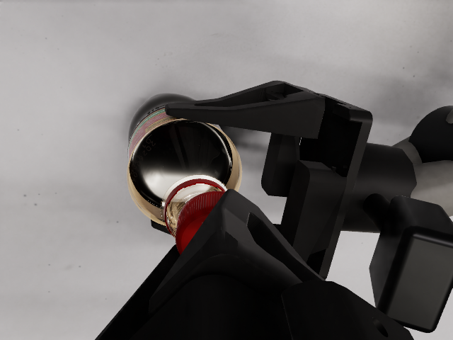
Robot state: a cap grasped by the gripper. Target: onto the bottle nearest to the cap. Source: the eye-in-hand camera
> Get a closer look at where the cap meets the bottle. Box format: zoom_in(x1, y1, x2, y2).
zoom_in(120, 170, 280, 330)
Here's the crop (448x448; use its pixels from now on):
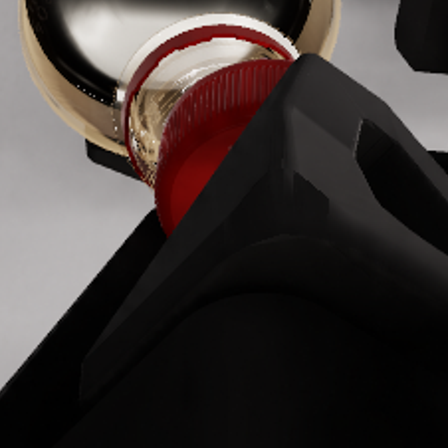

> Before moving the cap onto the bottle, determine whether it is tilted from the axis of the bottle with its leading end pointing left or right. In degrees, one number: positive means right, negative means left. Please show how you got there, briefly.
Leading end at (269, 151)
10 mm back along its center line: (269, 194)
If it were straight, that would be at (283, 187)
The difference has a component of 16.3 px left
At about 7.75 px/mm, that's 16.3 / 7.75 = 2.1 mm
Its rear end leans asin(2.1 / 10) = 12° that way, so its leading end points right
Answer: +12

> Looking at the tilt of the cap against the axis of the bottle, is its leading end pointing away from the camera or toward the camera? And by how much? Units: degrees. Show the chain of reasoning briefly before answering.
Leading end at (269, 151)
10 mm back along its center line: (269, 194)
If it were straight, that would be at (283, 187)
The difference has a component of 2.4 px away from the camera
At about 6.63 px/mm, that's 2.4 / 6.63 = 0.4 mm
Its rear end leans asin(0.4 / 10) = 2° that way, so its leading end points toward the camera
Answer: Toward, 2 degrees

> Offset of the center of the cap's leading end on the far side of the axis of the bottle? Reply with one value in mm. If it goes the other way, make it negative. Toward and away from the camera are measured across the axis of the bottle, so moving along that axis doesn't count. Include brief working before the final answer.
Leading end at (269, 151), bottle at (232, 158)
Gap along the axis ≈ 9.7 mm
Pushed straight on, it lands at (256, 120)
Its miss has a component of 27.4 px toward the camera
Scale that way ≈ 6.03 px/mm
Offset = 27.4 / 6.03 = 4.5 mm
Answer: -4.5
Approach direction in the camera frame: [-0.21, -0.35, 0.91]
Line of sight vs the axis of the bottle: 30 degrees
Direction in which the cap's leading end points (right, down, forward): [-0.02, -0.44, 0.90]
